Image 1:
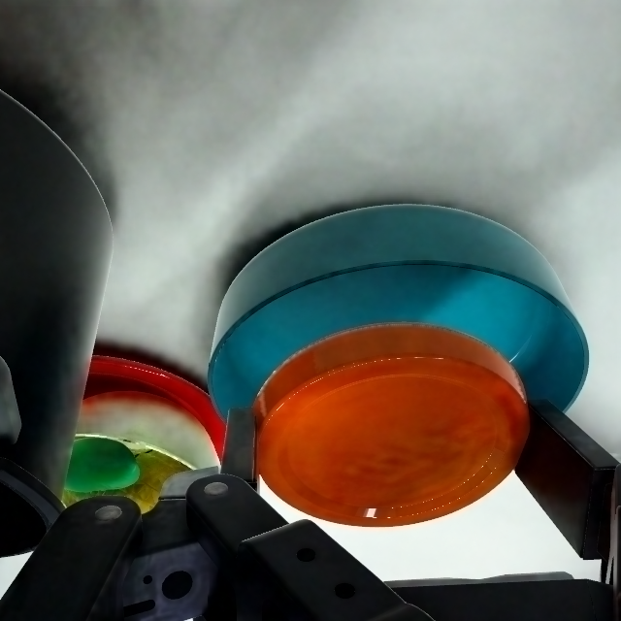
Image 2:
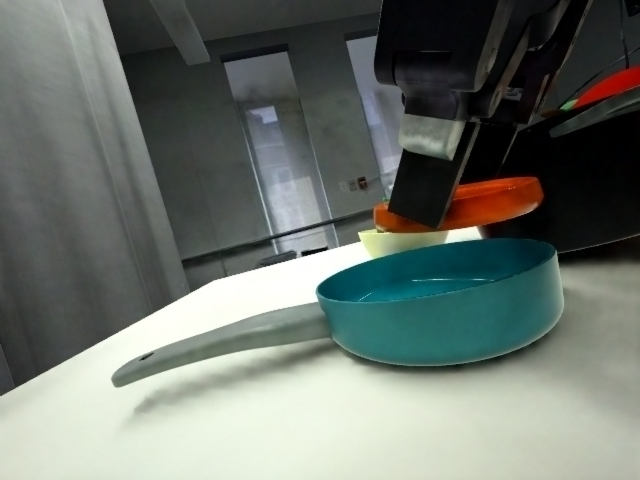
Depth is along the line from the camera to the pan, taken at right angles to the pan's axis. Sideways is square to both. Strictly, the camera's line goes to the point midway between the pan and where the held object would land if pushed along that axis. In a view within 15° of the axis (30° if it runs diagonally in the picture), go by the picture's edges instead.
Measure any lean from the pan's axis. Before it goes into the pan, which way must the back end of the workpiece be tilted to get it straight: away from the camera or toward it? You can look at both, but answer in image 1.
The back end must be tilted 6° away from the camera.
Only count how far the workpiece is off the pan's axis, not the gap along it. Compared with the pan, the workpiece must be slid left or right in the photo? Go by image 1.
Right
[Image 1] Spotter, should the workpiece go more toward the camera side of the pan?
No
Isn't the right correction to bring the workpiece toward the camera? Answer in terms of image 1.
No
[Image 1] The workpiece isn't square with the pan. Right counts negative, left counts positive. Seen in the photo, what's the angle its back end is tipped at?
-5°
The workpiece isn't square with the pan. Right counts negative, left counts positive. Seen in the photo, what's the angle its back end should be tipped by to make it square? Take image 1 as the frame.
5°
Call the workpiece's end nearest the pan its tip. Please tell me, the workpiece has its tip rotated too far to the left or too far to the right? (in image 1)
Too far to the left.
